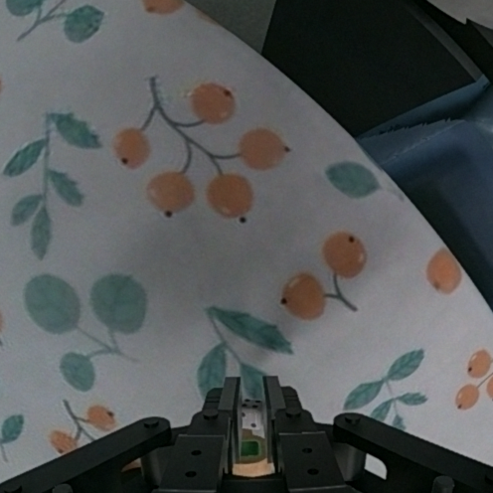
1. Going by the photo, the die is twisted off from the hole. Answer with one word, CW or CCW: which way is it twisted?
CW

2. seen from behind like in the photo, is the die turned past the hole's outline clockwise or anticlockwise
clockwise

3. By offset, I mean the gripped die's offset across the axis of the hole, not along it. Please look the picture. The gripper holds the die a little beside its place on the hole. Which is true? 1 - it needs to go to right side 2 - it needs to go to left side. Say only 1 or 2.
2

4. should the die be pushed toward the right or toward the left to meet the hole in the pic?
toward the left

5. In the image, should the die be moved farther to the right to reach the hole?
No

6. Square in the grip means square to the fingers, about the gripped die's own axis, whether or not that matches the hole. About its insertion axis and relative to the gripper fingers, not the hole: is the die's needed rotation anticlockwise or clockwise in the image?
anticlockwise

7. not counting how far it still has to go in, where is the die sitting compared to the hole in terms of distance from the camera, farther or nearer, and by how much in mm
nearer, 2.2 mm
